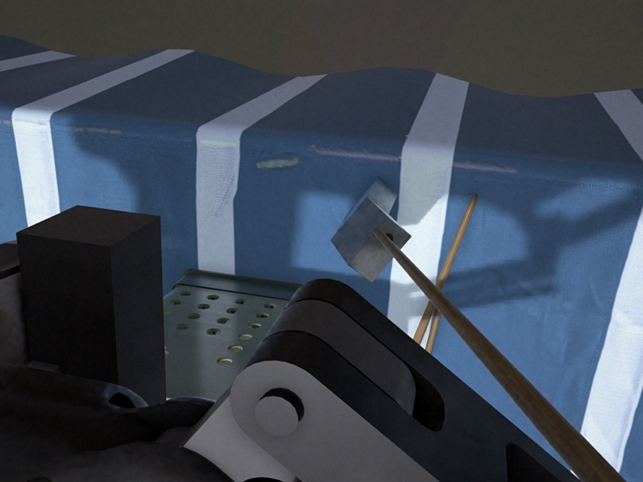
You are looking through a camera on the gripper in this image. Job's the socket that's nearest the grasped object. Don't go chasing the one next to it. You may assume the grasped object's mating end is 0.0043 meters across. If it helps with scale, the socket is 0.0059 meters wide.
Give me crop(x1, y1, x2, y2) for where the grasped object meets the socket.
crop(320, 180, 420, 280)
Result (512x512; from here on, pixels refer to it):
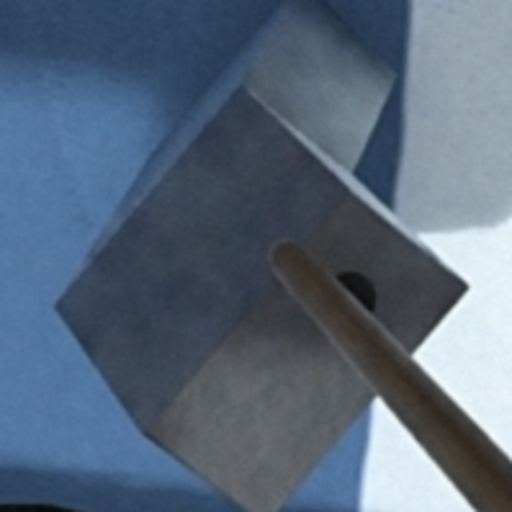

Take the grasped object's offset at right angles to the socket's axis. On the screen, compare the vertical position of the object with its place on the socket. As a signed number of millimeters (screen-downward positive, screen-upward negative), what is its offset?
-6.2 mm

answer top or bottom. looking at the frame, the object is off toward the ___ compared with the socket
top

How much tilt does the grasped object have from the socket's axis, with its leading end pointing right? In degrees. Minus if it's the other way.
+0.1

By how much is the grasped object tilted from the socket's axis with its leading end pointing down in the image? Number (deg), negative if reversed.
-0.3

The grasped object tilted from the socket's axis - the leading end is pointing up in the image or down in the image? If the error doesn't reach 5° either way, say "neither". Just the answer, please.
neither

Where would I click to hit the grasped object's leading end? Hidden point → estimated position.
[282, 251]

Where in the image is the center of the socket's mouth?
[347, 300]

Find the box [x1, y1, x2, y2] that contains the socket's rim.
[318, 272, 376, 328]

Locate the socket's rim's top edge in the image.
[348, 272]

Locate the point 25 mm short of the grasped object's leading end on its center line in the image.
[365, 343]

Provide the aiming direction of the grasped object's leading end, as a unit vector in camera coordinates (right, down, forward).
[-0.22, -0.34, 0.91]

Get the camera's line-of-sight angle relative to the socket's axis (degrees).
27.4°

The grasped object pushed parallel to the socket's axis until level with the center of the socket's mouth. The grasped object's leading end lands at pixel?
[277, 246]

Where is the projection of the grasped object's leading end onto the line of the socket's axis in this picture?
[352, 305]
